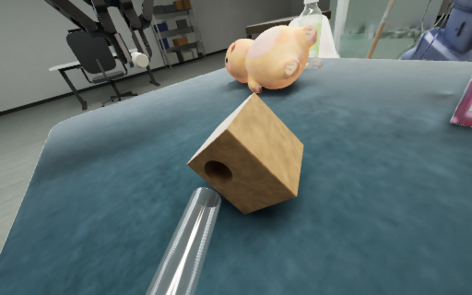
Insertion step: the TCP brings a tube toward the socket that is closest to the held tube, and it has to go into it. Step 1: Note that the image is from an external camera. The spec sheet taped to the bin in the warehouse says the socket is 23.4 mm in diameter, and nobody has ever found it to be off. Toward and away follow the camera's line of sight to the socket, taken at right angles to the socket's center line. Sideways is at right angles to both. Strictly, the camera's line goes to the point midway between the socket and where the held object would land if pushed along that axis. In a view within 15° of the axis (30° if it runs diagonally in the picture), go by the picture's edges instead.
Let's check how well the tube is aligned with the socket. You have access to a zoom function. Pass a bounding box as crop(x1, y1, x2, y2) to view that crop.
crop(80, 95, 280, 295)
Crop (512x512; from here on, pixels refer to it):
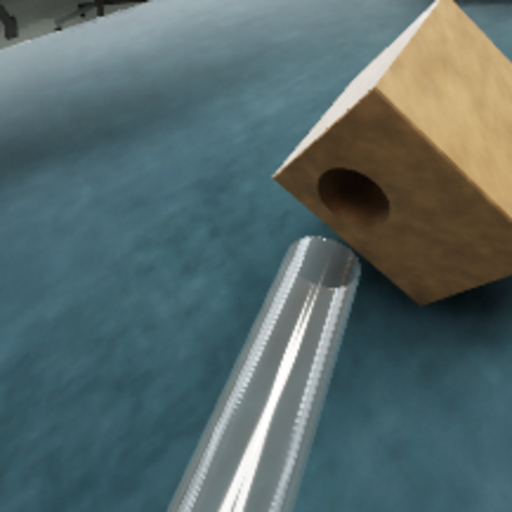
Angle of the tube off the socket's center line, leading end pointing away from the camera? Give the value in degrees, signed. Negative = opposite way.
9
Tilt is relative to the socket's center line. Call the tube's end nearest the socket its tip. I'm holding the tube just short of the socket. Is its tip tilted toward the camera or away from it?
Away from the camera.
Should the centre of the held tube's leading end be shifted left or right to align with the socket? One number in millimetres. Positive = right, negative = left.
-2.3
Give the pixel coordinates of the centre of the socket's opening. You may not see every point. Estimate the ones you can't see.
(353, 199)
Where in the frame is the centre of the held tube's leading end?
(324, 263)
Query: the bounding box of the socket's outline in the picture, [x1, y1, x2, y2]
[317, 168, 390, 227]
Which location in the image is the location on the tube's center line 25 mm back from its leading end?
(291, 352)
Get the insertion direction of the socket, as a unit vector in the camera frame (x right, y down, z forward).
[0.35, -0.58, 0.74]
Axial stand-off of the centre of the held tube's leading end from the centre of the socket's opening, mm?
21.9 mm
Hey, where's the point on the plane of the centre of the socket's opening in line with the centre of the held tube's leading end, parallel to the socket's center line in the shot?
(358, 205)
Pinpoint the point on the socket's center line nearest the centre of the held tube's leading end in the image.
(317, 256)
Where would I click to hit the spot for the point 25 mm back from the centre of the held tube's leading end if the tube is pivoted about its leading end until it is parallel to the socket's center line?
(272, 351)
